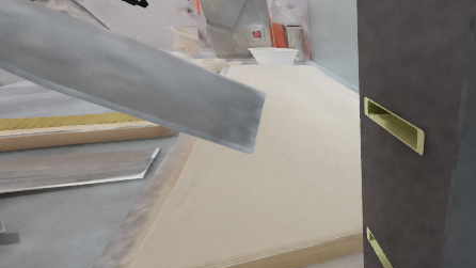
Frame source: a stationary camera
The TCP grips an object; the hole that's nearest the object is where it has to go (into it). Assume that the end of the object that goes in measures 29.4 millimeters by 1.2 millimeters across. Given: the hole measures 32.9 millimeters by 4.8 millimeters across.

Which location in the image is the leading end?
(262, 119)
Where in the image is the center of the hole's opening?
(388, 120)
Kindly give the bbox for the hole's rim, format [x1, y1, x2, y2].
[367, 99, 418, 150]
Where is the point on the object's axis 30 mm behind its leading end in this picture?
(66, 46)
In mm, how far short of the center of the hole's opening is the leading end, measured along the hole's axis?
30 mm
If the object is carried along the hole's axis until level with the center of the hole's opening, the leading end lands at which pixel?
(388, 110)
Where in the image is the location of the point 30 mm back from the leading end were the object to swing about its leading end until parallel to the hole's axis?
(74, 131)
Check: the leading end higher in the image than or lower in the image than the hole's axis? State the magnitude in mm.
Higher, 3 mm
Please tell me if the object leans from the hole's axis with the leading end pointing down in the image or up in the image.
Down
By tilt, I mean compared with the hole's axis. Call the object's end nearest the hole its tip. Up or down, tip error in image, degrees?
Down 26.7°
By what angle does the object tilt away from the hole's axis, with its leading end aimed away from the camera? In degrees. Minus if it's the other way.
6.0
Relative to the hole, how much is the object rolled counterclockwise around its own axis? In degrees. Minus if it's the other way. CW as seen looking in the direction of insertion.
-12.2
